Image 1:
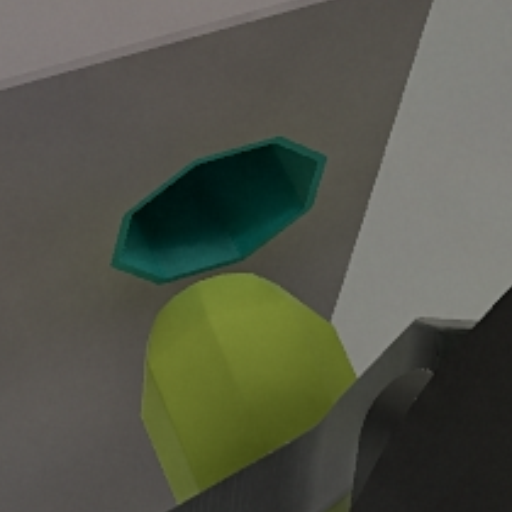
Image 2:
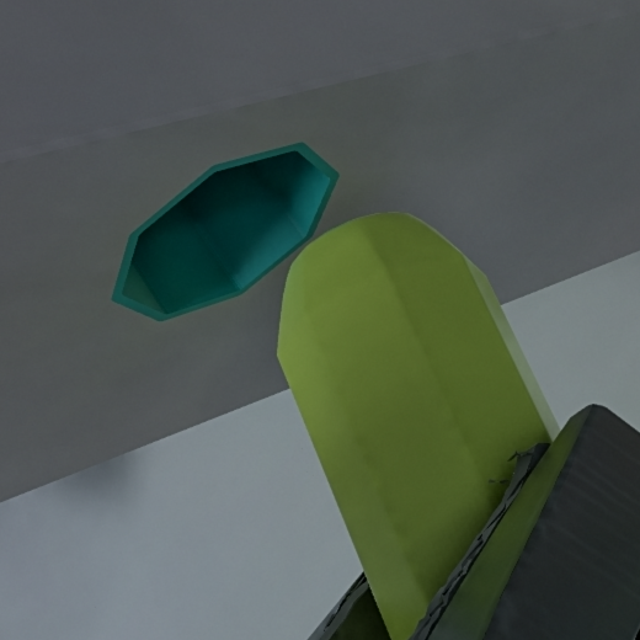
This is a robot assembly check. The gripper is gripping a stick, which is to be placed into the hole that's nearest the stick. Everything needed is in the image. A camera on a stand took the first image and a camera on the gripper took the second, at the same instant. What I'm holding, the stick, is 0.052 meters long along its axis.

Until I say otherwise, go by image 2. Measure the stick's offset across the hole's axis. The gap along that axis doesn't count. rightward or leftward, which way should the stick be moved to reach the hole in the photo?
leftward
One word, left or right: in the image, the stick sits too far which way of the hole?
right
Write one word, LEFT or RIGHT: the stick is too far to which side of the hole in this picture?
RIGHT
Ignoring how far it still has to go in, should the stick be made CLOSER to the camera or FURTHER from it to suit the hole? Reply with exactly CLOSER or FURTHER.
CLOSER
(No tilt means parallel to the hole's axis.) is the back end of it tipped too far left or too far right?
left
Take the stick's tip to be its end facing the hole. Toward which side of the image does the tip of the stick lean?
Right
